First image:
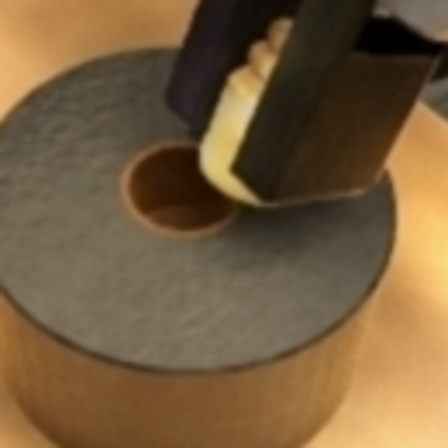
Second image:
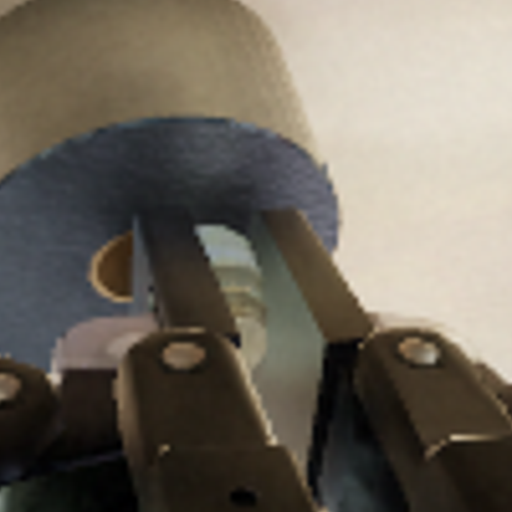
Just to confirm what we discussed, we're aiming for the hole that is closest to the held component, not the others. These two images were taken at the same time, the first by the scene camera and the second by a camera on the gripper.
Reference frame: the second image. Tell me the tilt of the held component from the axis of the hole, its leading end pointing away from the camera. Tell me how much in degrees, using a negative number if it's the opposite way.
23
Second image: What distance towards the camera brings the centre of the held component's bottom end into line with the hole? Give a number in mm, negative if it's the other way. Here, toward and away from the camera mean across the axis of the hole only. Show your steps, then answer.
The second image: leading end at (206, 267), hole at (148, 265)
The first image: leading end at (247, 177), hole at (184, 187)
Let g be the gap along the axis, d the offset away from the second image's camera, and s the offset to the right in the second image
s ≈ 7.8 mm
In the second image it looks 2.0 mm out along the axis: 0.78 g + 0.62 d - 0.02 s = 2.0
In the first image it looks 1.7 mm out along the axis: 0.66 g - 0.62 d - 0.42 s = 1.7
Solving: g = 5.0 mm, d = -2.8 mm
Final answer: -2.8
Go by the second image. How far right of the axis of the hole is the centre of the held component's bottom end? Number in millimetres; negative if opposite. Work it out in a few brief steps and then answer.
Leading end at (206, 267), hole at (148, 265)
Gap along the axis ≈ 4.9 mm
Pushed straight in, it lands at (199, 240)
Its miss has a component of 55.4 px right
Scale that way ≈ 7.13 px/mm
Offset = 55.4 / 7.13 = 7.8 mm
Final answer: 7.8
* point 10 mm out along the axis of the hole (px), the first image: (188, 133)
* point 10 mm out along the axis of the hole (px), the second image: (160, 322)
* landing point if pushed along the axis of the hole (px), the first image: (244, 203)
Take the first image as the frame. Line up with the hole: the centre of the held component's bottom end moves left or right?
left
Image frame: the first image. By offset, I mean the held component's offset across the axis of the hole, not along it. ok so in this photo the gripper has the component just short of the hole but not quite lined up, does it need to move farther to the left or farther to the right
farther to the left
